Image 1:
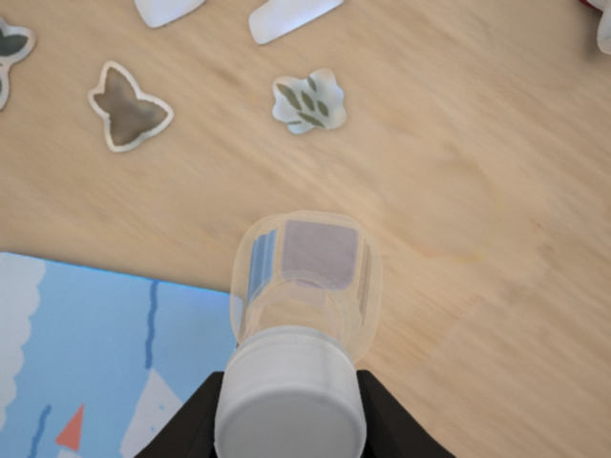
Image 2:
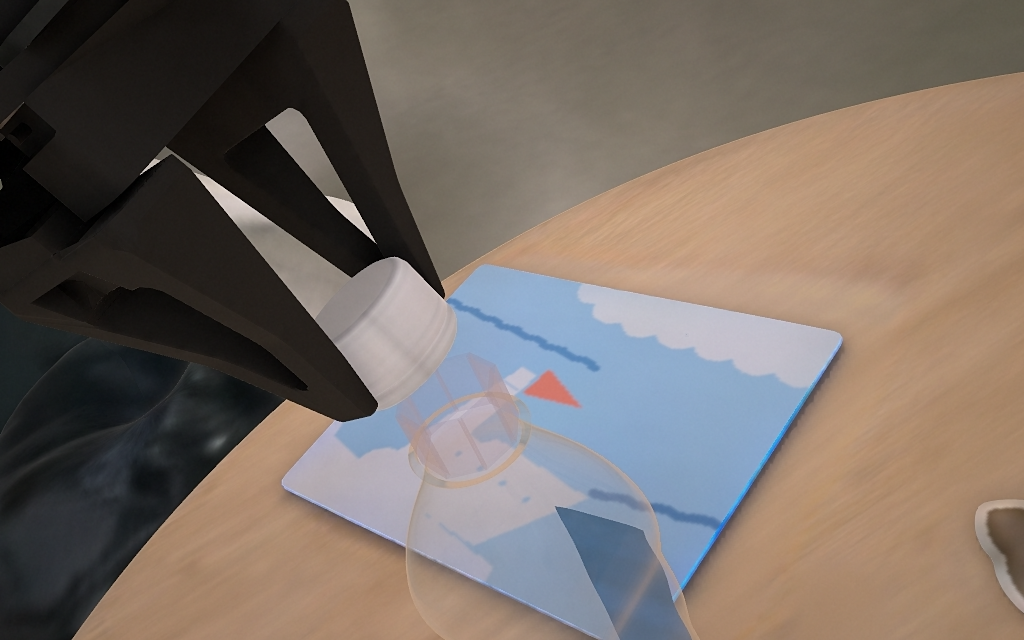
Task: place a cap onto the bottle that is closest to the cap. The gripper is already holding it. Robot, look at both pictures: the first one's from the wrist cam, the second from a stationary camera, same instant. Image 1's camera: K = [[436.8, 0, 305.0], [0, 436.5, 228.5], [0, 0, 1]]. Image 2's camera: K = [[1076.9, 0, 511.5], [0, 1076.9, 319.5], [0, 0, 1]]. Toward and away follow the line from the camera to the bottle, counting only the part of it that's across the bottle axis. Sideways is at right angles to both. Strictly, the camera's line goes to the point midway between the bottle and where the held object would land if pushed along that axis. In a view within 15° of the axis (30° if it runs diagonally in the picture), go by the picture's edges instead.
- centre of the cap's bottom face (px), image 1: (290, 372)
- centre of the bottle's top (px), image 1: (291, 340)
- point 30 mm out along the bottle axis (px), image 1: (276, 388)
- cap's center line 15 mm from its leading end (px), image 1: (290, 420)
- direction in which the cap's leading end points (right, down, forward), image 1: [-0.03, -0.40, 0.91]
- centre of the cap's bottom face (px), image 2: (412, 363)
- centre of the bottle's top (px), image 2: (445, 390)
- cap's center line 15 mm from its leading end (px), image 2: (368, 322)
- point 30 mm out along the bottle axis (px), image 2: (395, 295)
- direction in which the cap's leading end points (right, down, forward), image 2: [0.64, 0.66, 0.39]
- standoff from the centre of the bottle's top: 9.1 mm
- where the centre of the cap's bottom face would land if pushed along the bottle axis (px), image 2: (426, 390)
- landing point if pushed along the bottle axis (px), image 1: (293, 359)
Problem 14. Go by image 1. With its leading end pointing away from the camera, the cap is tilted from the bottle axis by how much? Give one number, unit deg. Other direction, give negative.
-18
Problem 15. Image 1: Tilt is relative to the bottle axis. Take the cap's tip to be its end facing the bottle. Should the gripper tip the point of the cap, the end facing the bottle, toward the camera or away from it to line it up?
Away from it
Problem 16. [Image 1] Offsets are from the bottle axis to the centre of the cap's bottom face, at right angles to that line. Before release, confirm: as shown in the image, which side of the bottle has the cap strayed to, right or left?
Right
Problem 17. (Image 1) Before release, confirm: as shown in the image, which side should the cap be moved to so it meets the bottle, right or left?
Left
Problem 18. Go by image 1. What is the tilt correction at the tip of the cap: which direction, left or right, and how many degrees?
Right, 10°
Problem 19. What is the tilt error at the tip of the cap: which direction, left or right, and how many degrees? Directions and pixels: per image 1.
Left, 10°
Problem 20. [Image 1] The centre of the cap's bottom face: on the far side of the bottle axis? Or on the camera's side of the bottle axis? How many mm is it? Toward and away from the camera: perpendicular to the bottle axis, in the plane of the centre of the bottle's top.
5.0 mm to the far side
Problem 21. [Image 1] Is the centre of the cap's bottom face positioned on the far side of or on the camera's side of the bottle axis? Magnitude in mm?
5.0 mm to the far side
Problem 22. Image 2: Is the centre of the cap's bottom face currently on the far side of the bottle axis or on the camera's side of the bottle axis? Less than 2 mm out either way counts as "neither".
far side
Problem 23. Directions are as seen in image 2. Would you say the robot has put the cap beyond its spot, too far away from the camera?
Yes
